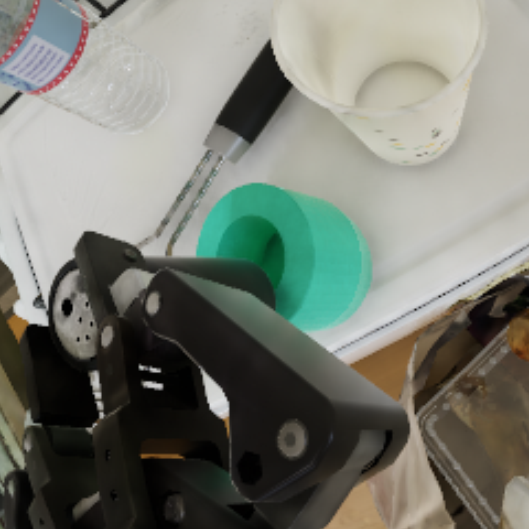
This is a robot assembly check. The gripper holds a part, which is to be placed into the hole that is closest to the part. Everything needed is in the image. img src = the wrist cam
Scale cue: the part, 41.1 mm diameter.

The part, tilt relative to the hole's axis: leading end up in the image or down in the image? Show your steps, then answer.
Leading end at (238,302)
50 mm back along its center line: (166,307)
If it were straight, that would be at (154,303)
The difference has a component of 3.5 px down in the image
At about 2.59 px/mm, that's 3.5 / 2.59 = 1.4 mm
Its back end leans asin(1.4 / 50) = 2° that way, so its leading end points up in the image
Answer: Up

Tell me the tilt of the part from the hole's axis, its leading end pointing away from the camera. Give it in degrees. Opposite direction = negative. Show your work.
If it were straight, the part would be seen about 41° from end-on
It's seen about 34° from end-on
Its back end leans 41 - 34 = 7° closer to the camera, so its leading end points farther from the camera
Answer: 7
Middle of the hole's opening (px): (248,259)
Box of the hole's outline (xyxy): [216, 214, 285, 304]
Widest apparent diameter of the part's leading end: 89 px
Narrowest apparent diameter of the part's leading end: 74 px
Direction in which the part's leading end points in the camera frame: [0.63, -0.04, 0.77]
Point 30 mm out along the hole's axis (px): (203,256)
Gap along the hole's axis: 6.1 mm
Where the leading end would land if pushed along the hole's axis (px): (247,302)
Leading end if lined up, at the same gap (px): (240,259)
